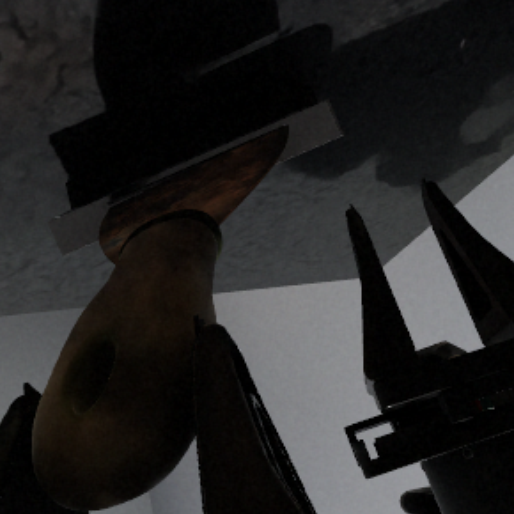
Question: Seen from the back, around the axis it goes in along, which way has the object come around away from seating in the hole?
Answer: Counterclockwise
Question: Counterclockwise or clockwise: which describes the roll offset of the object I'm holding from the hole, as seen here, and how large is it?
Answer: Counterclockwise, 2°.
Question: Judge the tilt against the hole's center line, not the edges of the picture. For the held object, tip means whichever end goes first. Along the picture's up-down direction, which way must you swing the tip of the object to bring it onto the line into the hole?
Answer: Downward
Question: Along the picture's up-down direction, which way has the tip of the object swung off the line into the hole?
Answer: Upward
